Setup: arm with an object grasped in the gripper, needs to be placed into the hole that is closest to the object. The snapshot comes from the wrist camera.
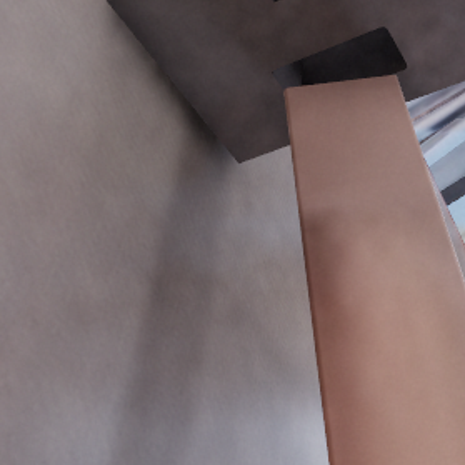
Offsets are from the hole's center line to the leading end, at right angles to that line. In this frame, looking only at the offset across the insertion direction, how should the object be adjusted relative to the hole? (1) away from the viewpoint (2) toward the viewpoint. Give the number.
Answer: 2
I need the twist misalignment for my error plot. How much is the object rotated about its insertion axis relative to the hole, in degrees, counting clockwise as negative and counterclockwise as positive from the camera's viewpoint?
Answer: -24°
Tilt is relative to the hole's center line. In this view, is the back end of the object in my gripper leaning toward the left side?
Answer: No
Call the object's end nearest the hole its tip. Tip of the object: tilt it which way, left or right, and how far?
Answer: 10° to the right
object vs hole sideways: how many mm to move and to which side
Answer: 0.9 mm, left
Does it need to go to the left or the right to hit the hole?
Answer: left
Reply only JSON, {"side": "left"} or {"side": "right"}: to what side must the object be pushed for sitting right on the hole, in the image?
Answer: {"side": "left"}
